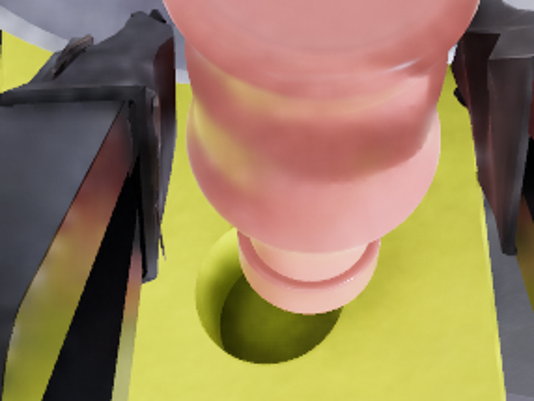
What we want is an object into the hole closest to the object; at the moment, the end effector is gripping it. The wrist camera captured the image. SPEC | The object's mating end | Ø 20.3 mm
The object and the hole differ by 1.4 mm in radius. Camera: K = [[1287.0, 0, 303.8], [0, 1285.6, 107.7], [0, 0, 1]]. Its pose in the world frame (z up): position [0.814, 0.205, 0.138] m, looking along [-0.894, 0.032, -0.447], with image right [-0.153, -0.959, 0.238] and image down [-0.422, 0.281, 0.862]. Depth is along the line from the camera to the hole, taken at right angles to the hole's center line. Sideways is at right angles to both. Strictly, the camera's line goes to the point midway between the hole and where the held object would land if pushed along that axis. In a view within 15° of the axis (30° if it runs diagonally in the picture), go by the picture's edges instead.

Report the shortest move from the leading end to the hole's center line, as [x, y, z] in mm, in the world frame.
[0.0, 7.5, 1.4]
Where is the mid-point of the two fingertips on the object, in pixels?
(309, 22)
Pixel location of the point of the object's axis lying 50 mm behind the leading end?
(315, 73)
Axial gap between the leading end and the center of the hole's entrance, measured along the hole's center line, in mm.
7.0 mm
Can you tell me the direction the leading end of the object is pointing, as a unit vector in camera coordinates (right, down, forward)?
[-0.01, 0.50, 0.87]
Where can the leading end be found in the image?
(308, 251)
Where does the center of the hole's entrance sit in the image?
(269, 288)
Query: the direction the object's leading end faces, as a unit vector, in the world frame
[-0.98, 0.18, 0.04]
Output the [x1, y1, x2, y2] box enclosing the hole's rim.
[194, 216, 345, 363]
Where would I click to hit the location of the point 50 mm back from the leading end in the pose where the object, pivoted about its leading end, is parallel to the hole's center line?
(241, 106)
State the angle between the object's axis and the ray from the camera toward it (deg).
23 degrees
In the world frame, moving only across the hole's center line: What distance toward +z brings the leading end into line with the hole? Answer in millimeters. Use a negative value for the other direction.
1.4
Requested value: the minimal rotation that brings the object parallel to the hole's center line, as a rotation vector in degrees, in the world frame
[0, -2, 10]
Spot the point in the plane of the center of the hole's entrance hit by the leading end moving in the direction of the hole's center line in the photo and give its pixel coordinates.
(315, 266)
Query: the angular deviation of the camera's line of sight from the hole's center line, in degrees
20 degrees
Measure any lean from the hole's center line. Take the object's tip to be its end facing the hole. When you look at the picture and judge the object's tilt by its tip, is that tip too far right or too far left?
The tip is too far left.
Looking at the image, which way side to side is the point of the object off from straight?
Left
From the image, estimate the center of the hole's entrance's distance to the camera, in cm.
19.6 cm
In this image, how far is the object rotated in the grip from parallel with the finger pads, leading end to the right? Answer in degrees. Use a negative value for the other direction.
1
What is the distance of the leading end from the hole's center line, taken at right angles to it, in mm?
7.6 mm
